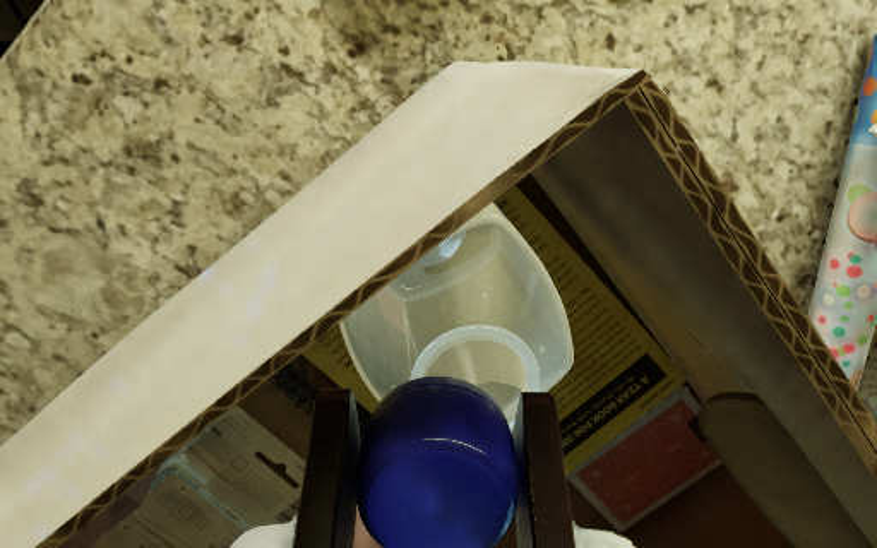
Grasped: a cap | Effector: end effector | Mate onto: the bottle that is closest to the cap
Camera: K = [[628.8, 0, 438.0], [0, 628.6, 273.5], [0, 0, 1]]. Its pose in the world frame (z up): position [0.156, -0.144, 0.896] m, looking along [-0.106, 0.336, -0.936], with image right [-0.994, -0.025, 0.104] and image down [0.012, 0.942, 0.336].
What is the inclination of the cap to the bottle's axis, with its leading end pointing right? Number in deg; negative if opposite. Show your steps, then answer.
Leading end at x=438, y=436
20 mm back along its center line: x=437, y=501
If it were straight, that would be at x=449, y=499
The difference has a component of 12.1 px left
At about 5.5 px/mm, that's 12.1 / 5.5 = 2.2 mm
Its tail end leans asin(2.2 / 20) = 6° that way, so its leading end points right
Answer: 6
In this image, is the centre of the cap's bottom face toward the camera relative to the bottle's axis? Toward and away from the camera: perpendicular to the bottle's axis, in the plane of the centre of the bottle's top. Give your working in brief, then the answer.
Leading end at x=438, y=436, bottle at x=488, y=427
Gap along the axis ≈ 5.9 mm
Pushed straight on, it lands at x=435, y=420
Its miss has a component of 19.9 px toward the camera
Scale that way ≈ 3.83 px/mm
Offset = 19.9 / 3.83 = 5.2 mm
Answer: Yes
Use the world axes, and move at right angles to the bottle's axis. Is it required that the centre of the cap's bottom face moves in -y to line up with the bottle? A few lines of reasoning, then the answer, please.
Move right ≈ 11.1 mm, along [-0.97, -0.24, 0.00]
Move away from the camera ≈ 5.2 mm, along [-0.24, 0.97, 0.00]
y: 11.1 × -0.24 + 5.2 × 0.97 = 2.4 mm
Answer: No
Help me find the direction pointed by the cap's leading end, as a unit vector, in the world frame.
[-0.11, -0.01, -0.99]
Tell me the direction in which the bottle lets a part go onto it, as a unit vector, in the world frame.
[0.00, 0.00, -1.00]
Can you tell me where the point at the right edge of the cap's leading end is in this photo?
x=508, y=423
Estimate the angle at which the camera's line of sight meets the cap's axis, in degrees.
35
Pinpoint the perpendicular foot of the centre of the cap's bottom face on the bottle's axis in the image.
x=493, y=443
